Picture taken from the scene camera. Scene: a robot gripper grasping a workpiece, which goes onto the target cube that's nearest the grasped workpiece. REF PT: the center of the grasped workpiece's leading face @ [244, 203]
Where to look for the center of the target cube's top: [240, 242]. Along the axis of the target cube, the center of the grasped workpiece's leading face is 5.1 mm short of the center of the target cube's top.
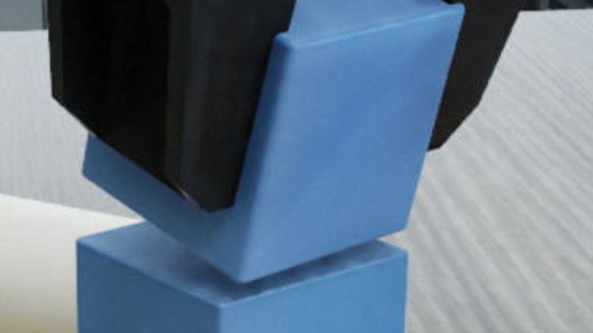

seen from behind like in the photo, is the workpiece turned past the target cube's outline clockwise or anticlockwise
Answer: anticlockwise
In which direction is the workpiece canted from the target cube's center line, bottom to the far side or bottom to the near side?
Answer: Far side
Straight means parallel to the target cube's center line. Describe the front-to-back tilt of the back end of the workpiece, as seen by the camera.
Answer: Leaning toward the camera
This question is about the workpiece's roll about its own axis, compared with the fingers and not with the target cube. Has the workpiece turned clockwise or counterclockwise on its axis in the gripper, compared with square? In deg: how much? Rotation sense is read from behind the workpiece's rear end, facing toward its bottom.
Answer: Counterclockwise, 1°
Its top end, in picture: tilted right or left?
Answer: right
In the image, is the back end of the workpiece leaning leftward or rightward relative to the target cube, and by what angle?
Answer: Rightward, 11°
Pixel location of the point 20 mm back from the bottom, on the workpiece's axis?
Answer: [276, 58]
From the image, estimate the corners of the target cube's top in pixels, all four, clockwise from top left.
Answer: [71, 237], [258, 190], [412, 247], [219, 303]
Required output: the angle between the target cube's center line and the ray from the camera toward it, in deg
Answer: 71°
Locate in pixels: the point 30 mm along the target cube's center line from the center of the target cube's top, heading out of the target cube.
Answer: [239, 7]
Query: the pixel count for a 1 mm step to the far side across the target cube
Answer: 2.6
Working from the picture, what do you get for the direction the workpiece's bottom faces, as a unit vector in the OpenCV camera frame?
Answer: [-0.18, 0.85, 0.50]
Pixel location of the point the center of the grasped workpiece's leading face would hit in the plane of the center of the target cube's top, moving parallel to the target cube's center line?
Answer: [244, 241]
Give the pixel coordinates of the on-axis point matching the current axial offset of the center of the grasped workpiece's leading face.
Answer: [240, 203]
